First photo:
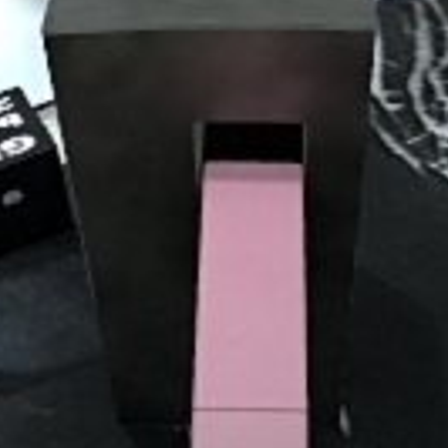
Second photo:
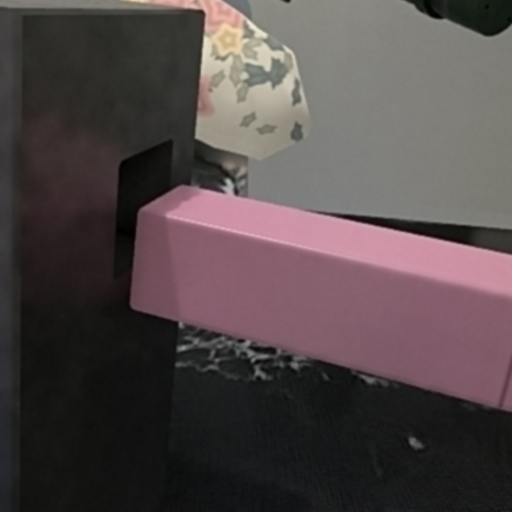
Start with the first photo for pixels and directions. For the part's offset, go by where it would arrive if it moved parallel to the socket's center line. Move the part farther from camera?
No

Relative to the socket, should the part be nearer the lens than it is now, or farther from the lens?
Nearer

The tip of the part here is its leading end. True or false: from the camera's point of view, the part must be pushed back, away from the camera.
False
